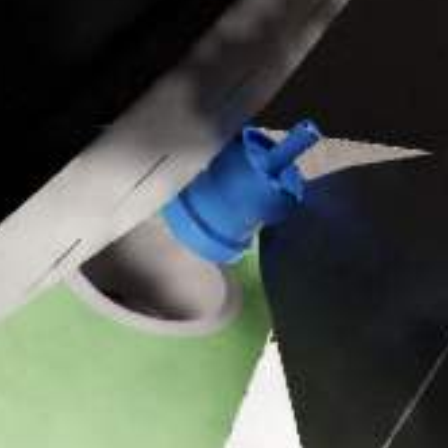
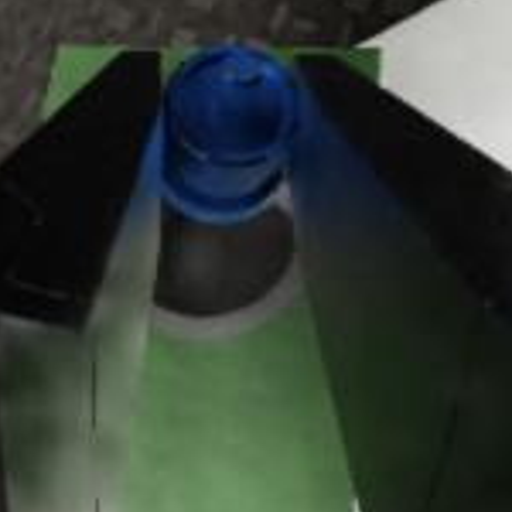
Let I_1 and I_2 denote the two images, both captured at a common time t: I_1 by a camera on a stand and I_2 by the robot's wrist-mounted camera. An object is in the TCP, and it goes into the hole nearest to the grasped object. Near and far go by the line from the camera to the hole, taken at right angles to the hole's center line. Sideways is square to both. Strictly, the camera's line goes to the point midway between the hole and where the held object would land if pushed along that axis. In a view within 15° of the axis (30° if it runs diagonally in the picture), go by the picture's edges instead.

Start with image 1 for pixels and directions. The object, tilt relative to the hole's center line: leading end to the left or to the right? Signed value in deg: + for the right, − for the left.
-15

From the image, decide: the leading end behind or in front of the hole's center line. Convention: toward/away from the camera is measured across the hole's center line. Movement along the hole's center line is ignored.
Behind
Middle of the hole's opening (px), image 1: x=155, y=267
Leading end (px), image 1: x=200, y=225
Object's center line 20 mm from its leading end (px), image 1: x=301, y=139
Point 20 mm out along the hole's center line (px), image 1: x=228, y=149
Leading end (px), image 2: x=218, y=162
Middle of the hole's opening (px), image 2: x=207, y=230
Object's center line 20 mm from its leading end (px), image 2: x=239, y=78
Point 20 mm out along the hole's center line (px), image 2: x=170, y=156
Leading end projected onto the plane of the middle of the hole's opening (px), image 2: x=226, y=182
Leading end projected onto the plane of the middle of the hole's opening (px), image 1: x=182, y=254

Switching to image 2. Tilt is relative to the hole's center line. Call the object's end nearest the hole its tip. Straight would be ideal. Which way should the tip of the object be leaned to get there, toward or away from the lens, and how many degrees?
Toward the lens, 8°

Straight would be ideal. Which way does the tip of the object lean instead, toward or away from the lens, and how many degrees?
Away from the lens, 8°
